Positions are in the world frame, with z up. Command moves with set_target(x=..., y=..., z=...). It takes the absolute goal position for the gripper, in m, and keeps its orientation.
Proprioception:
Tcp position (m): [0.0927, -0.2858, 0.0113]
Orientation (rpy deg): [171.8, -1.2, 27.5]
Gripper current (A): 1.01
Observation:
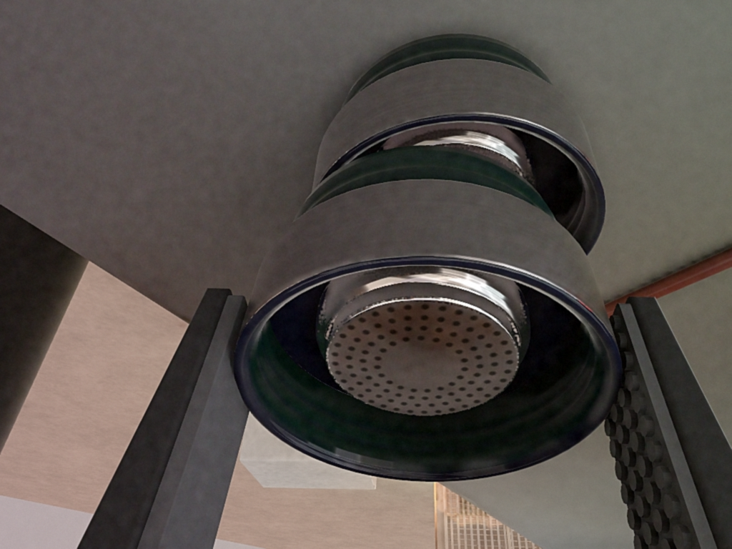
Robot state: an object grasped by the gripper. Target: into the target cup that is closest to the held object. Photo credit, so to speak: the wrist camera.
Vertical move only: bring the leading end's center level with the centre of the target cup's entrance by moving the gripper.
set_target(x=0.0927, y=-0.2858, z=0.0040)
